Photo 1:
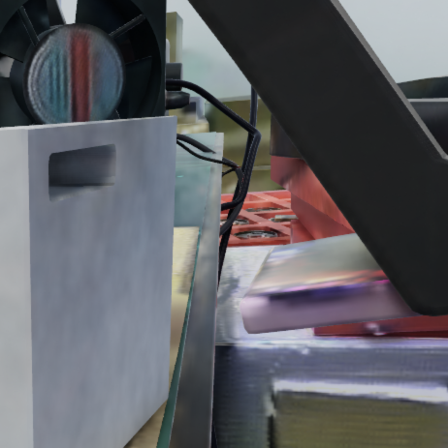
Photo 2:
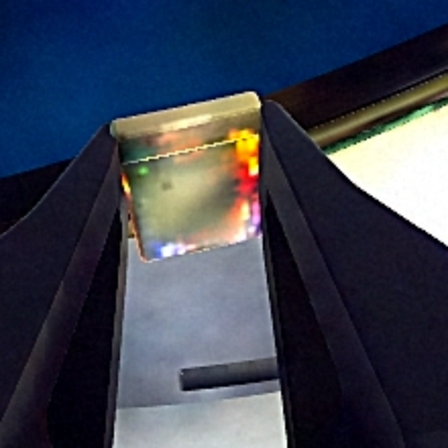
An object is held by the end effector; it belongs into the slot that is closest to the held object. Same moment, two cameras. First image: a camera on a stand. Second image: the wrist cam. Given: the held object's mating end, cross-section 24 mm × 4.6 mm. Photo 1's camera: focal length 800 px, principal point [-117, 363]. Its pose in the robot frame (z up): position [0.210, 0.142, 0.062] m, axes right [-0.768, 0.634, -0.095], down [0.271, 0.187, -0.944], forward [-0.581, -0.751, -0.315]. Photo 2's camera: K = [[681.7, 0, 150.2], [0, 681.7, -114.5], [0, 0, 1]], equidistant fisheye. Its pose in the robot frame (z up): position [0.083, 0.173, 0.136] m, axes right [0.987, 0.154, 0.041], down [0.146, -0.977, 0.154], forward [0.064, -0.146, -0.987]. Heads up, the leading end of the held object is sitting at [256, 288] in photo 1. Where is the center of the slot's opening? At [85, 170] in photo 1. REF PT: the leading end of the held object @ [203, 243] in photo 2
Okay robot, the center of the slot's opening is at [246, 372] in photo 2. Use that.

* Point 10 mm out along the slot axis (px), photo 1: [161, 168]
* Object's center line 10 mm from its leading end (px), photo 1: [344, 275]
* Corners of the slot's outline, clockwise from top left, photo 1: [48, 153], [116, 143], [115, 184], [48, 203]
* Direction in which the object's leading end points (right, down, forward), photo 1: [-0.79, 0.10, 0.60]
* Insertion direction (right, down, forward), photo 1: [-0.83, -0.10, 0.55]
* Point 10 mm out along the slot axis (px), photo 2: [243, 339]
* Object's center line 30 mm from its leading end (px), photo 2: [187, 128]
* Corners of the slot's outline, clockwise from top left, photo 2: [177, 369], [312, 350], [317, 372], [178, 392]
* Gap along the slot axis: 21.3 mm
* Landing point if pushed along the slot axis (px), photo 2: [214, 318]
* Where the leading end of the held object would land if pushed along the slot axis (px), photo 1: [97, 281]

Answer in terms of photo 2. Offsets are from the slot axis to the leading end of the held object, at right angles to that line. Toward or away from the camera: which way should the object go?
Toward the camera

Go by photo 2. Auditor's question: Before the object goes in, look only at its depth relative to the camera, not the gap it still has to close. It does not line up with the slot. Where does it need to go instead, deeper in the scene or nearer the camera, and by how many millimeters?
Nearer the camera, 16.1 mm

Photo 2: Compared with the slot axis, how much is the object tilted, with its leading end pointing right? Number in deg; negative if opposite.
0

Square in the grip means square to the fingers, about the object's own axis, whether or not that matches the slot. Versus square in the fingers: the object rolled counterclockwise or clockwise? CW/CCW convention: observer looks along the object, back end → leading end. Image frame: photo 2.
Counterclockwise

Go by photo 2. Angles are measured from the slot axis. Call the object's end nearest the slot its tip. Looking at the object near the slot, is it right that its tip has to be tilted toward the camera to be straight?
Yes

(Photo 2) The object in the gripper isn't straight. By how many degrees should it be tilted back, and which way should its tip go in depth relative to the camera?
12°, tip toward the camera

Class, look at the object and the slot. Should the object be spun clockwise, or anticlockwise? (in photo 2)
clockwise

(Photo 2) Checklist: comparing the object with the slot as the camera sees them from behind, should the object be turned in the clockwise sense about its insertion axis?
Yes

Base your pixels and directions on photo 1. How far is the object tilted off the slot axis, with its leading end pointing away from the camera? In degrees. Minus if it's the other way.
2

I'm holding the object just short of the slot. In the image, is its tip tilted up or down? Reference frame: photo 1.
Down

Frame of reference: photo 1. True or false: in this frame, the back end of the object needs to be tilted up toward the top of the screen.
False
